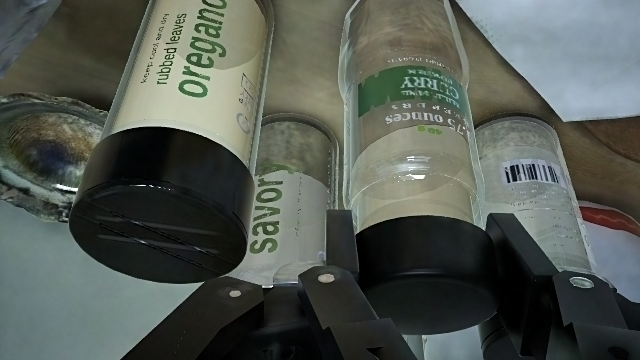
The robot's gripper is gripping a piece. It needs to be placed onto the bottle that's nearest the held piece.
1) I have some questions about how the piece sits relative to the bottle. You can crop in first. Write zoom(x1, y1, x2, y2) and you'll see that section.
zoom(250, 80, 530, 360)
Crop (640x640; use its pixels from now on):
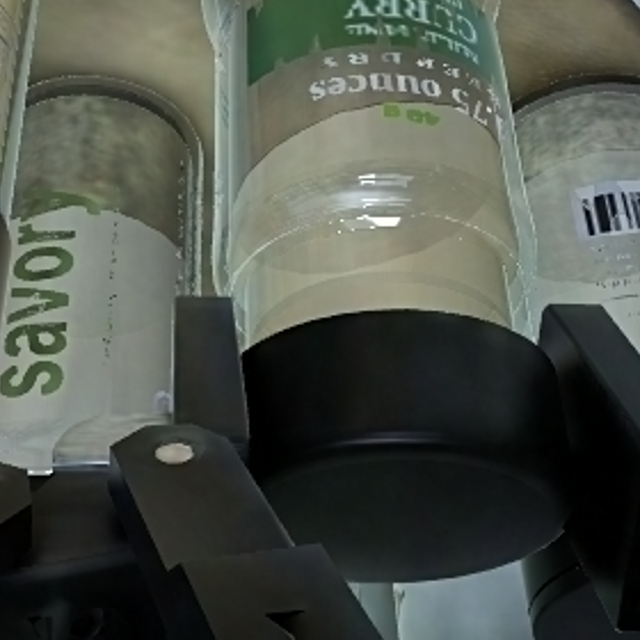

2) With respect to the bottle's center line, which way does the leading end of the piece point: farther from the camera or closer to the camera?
Closer

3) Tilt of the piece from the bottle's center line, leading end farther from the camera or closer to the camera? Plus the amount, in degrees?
5° closer

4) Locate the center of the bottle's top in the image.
[380, 364]

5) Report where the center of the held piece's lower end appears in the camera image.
[384, 394]

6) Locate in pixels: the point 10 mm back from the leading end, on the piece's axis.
[390, 470]

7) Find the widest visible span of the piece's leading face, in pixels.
340

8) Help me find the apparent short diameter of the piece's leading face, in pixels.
159

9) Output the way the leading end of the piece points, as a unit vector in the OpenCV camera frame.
[0.03, -0.82, 0.57]

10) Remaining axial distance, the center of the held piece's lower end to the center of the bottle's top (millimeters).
4.3 mm

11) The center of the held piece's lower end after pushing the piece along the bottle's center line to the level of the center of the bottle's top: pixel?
[382, 364]

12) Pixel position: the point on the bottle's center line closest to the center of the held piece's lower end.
[383, 393]
